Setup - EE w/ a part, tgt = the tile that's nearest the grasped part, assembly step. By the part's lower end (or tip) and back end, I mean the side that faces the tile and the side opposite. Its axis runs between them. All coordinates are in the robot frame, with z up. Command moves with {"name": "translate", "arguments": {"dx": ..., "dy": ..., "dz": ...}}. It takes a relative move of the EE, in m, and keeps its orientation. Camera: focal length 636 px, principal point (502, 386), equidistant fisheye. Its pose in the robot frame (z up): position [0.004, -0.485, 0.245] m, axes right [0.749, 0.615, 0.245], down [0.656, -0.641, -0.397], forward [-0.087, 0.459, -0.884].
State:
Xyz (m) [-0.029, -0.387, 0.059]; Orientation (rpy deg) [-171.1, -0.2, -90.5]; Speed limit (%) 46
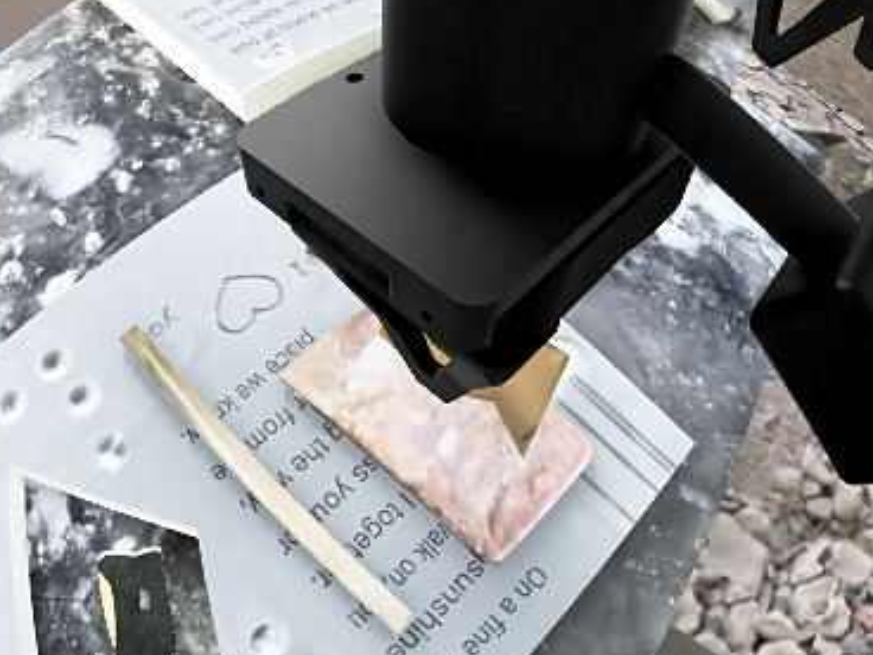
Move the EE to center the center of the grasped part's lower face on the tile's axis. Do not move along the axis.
{"name": "translate", "arguments": {"dx": -0.001, "dy": -0.010, "dz": 0.000}}
